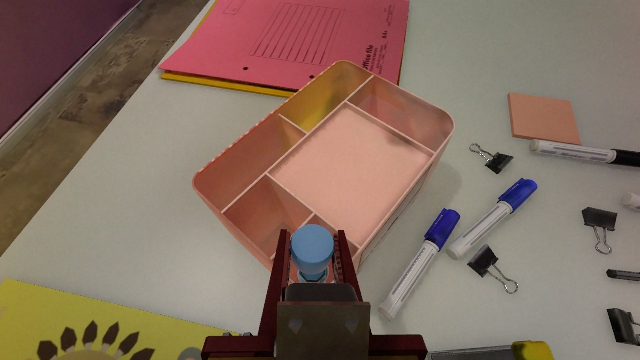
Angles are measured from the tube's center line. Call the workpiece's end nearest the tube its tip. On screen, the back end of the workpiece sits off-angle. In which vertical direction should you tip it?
Down

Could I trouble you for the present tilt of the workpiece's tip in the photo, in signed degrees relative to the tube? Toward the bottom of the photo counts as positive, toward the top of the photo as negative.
+9°

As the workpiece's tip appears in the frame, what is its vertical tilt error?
Tip tilted down

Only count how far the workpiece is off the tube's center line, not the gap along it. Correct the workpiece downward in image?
Yes

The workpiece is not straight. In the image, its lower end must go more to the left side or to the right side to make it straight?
right

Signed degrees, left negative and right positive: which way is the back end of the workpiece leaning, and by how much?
+5°
